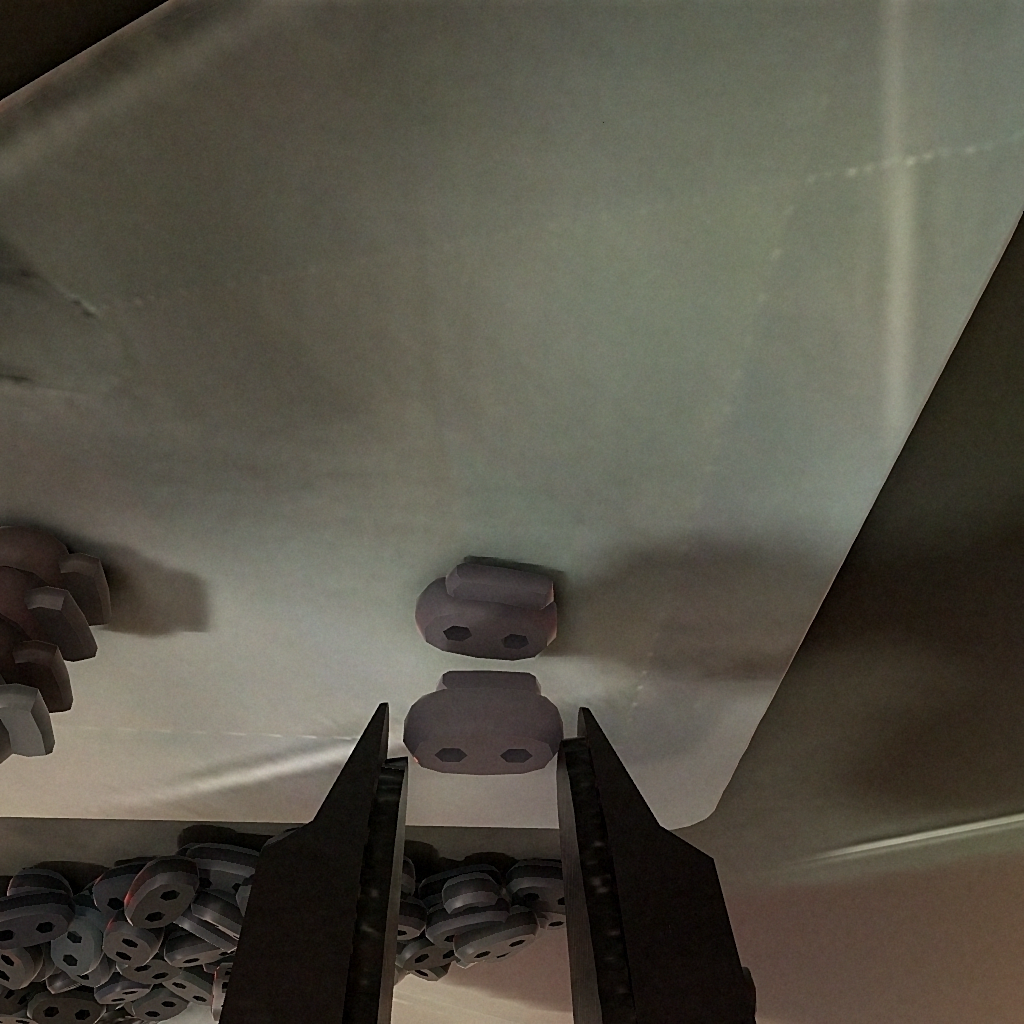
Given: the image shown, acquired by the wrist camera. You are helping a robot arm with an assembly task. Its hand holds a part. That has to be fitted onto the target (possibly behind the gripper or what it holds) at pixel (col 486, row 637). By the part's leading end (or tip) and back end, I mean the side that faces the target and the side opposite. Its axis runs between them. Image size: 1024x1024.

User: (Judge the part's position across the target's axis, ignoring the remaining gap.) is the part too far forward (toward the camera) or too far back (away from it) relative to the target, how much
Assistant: too far forward, 2.0 mm
